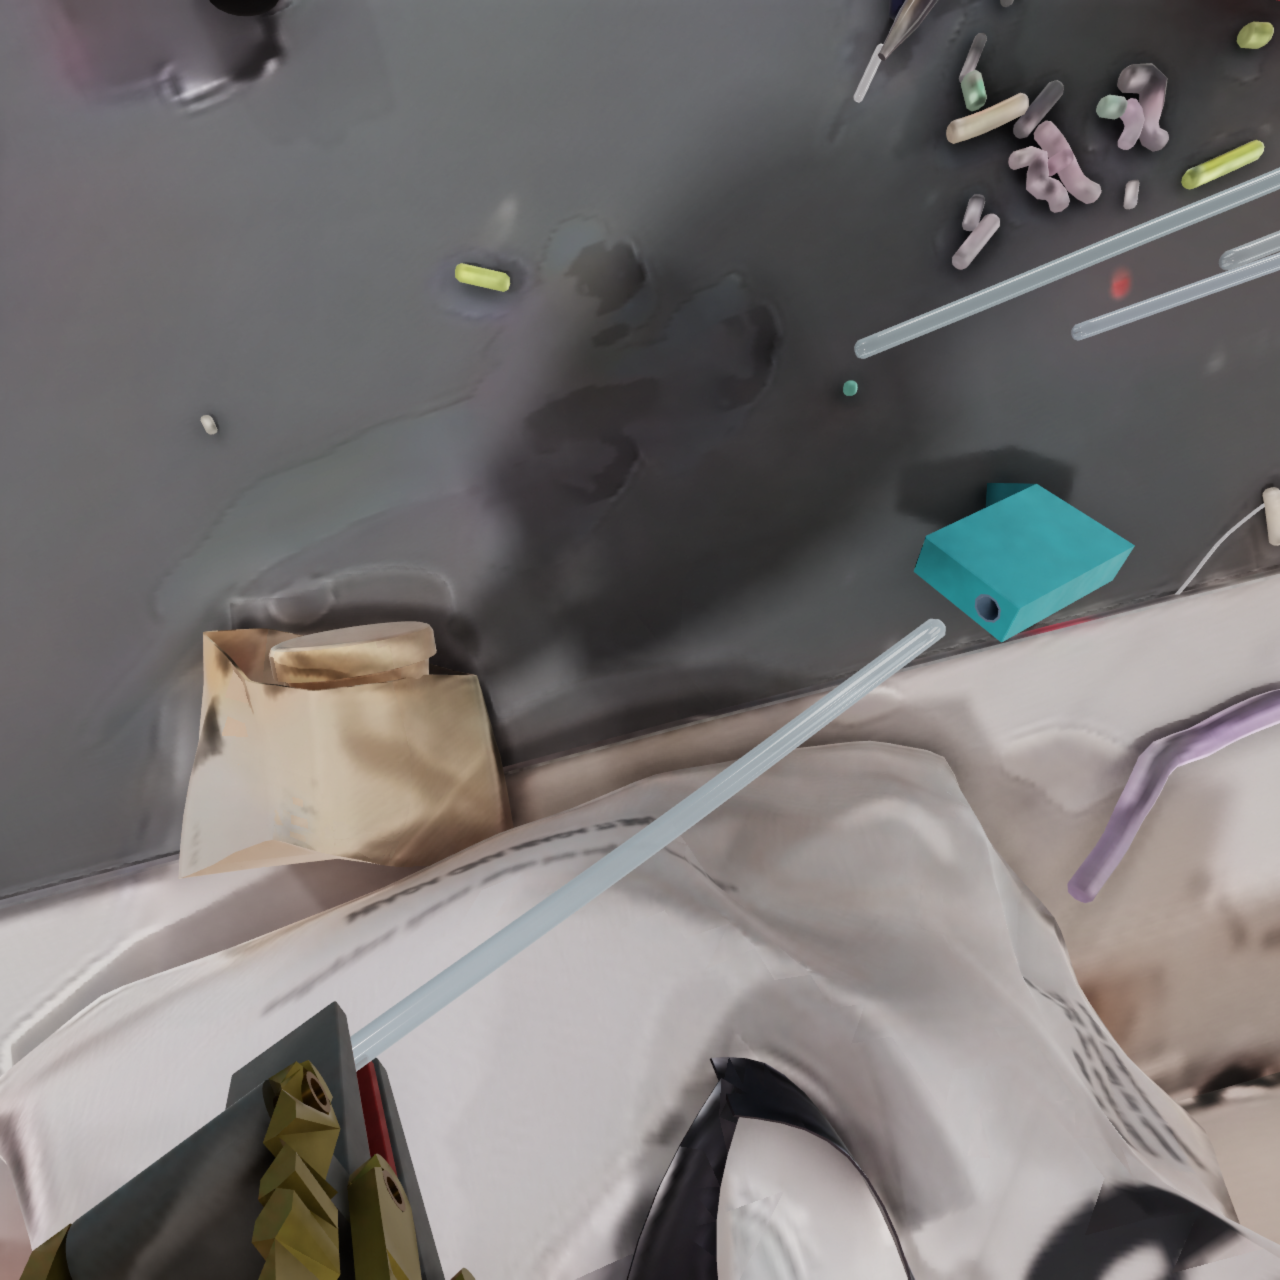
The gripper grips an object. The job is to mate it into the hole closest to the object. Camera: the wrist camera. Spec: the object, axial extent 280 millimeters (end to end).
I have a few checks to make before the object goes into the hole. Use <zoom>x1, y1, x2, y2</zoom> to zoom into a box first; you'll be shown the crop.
<zoom>850, 550, 1040, 740</zoom>
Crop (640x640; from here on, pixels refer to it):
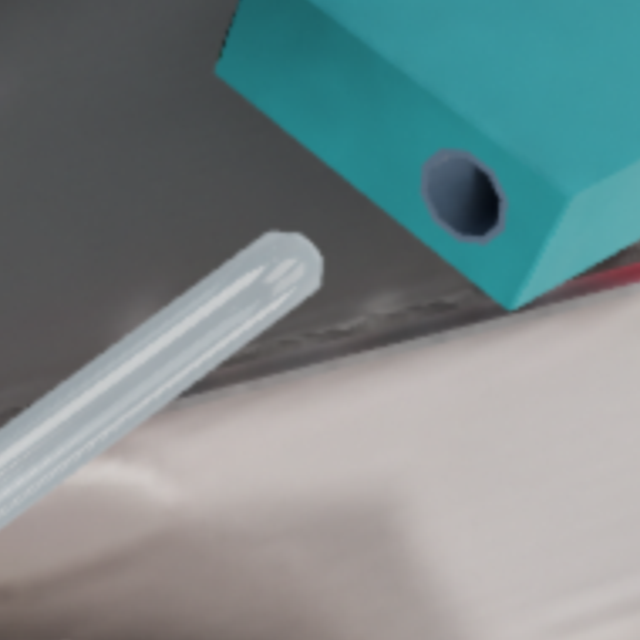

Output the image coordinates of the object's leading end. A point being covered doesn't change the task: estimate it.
[305, 251]

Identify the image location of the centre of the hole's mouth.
[463, 196]

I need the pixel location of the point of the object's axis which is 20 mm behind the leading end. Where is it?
[156, 363]

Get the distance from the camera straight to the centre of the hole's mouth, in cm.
25.2 cm

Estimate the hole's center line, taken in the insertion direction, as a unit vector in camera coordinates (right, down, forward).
[0.86, -0.39, 0.32]

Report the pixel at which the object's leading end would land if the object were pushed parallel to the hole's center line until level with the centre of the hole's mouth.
[437, 181]

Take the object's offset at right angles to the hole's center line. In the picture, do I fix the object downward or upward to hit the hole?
Fix it downward in the picture.

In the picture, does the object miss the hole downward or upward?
It misses upward in the picture.

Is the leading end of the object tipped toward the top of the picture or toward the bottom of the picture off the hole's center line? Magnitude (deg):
7 degrees up

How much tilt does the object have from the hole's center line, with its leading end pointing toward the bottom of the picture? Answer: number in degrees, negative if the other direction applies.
-7
